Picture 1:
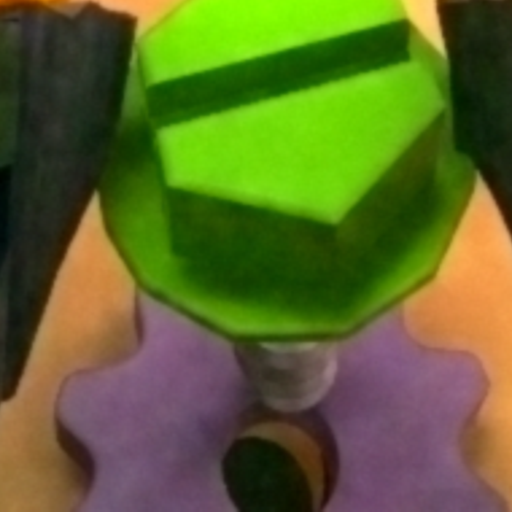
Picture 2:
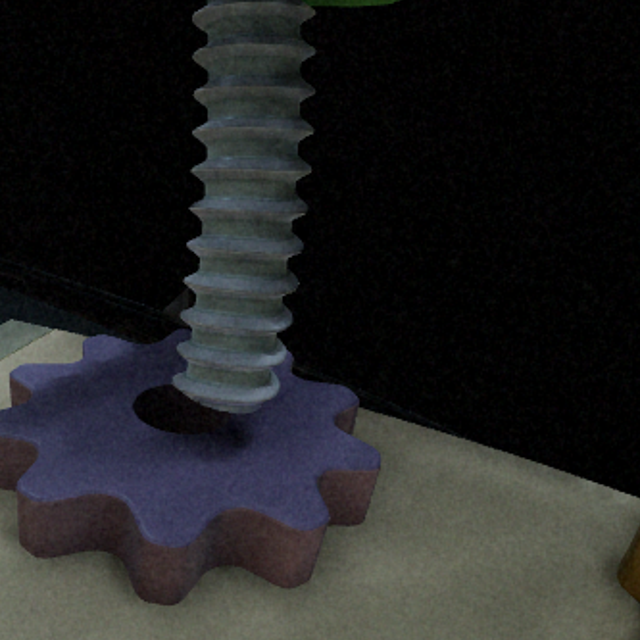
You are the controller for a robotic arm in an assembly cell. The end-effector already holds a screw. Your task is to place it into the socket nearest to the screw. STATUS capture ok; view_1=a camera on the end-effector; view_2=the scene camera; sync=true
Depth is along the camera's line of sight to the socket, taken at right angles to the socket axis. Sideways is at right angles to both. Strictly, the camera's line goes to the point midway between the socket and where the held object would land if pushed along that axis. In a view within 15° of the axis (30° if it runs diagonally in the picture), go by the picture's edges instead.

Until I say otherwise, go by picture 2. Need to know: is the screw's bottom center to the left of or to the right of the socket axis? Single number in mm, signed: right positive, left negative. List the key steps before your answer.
Bottom at [216, 396], socket at [183, 406]
Gap along the axis ≈ 5.7 mm
Pushed straight in, it lands at [212, 438]
Its miss has a component of 32.1 px right
Scale that way ≈ 7.71 px/mm
Offset = 32.1 / 7.71 = 4.2 mm
=> 4.2
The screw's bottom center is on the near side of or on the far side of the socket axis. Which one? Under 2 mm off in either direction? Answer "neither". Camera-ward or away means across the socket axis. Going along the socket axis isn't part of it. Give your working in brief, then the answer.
Picture 2: bottom at [216, 396], socket at [183, 406]
Picture 1: bottom at [290, 360], socket at [280, 460]
Let g be the gap along the axis, d the offset away from picture 2's camera, and s the offset to the right in picture 2
s ≈ 4.2 mm
In picture 2 it looks 1.5 mm out along the axis: 0.87 g + 0.49 d - 0.01 s = 1.5
In picture 1 it looks 9.5 mm out along the axis: 0.31 g - 0.91 d + 0.28 s = 9.5
Solving: g = 5.8 mm, d = -7.2 mm
=> Near side
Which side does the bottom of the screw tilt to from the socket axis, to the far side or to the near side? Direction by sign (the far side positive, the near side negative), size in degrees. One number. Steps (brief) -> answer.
If it were straight, the screw would be seen about 62° from end-on
It's seen about 65° from end-on
Its top leans 65 - 62 = 3° to the far side, so its bottom points to the near side
=> -3
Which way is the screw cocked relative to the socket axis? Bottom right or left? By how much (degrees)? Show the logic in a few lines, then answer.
Bottom at [216, 396]
30 mm back along its center line: [246, 129]
If it were straight, that would be at [224, 128]
The difference has a component of 22.6 px right
At about 9.59 px/mm, that's 22.6 / 9.59 = 2.4 mm
Its top leans asin(2.4 / 30) = 5° that way, so its bottom points left
=> 5° left
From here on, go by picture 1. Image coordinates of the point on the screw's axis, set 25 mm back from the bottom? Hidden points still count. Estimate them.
[291, 260]
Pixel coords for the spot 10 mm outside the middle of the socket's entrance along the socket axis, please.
[288, 427]
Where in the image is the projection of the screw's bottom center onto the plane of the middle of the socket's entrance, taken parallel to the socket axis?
[285, 380]
